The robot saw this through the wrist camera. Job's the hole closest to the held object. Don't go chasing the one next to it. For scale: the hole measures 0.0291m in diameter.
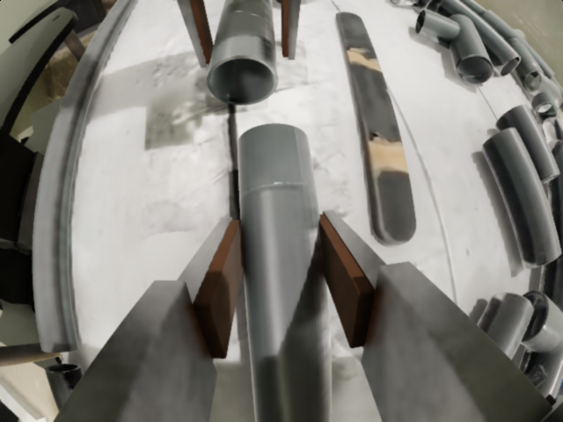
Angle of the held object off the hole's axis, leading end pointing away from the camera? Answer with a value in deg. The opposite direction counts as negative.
-1

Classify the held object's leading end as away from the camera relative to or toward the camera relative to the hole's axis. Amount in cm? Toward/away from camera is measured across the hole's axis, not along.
toward, 0.1 cm

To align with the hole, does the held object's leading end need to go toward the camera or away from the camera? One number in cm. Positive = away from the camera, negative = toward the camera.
+0.1
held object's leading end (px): (272, 143)
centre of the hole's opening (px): (242, 82)
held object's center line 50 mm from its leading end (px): (282, 279)
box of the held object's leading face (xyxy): [237, 123, 308, 159]
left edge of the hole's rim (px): (210, 83)
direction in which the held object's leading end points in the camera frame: [-0.07, -0.97, 0.25]
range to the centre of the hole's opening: 11.7 cm
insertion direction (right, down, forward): [-0.06, -0.96, 0.26]
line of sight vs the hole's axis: 44 degrees
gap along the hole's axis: 3.5 cm
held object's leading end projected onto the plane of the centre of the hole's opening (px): (269, 79)
